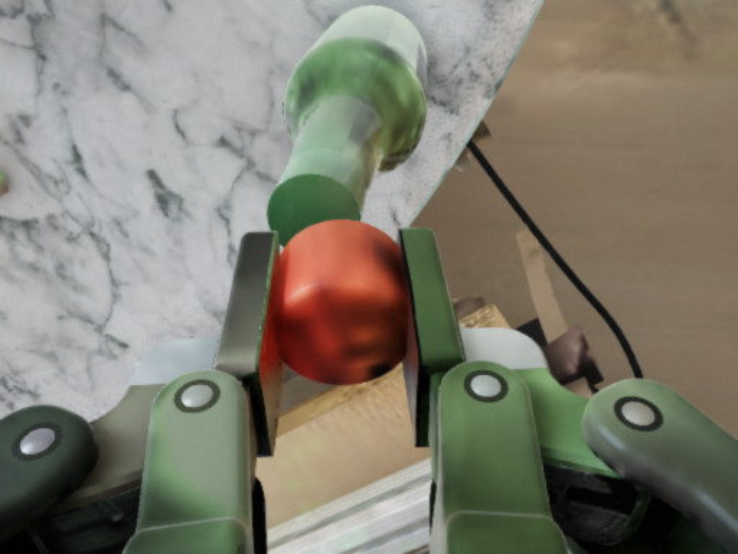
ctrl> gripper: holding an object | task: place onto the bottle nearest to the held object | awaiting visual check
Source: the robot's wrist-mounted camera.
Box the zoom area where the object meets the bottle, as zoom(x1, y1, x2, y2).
zoom(200, 90, 490, 380)
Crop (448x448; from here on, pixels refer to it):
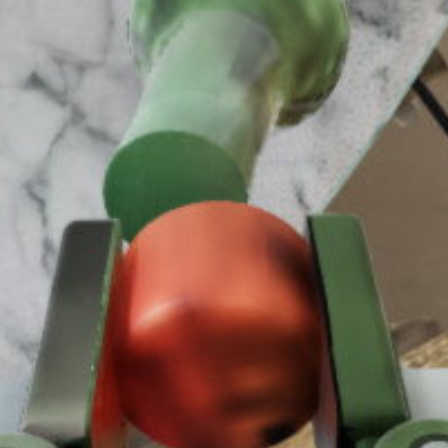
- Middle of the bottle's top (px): (174, 199)
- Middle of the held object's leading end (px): (219, 283)
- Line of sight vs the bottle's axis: 26 degrees
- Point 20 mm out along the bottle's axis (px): (150, 263)
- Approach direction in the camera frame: [0.08, -0.48, 0.87]
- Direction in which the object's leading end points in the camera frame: [-0.05, -0.62, 0.78]
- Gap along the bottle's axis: 23.4 mm
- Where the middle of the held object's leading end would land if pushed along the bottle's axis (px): (238, 206)
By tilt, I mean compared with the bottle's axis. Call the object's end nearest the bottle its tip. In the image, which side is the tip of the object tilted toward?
Left
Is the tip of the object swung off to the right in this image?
No.
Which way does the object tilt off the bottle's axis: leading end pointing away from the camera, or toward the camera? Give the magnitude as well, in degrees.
7 degrees toward
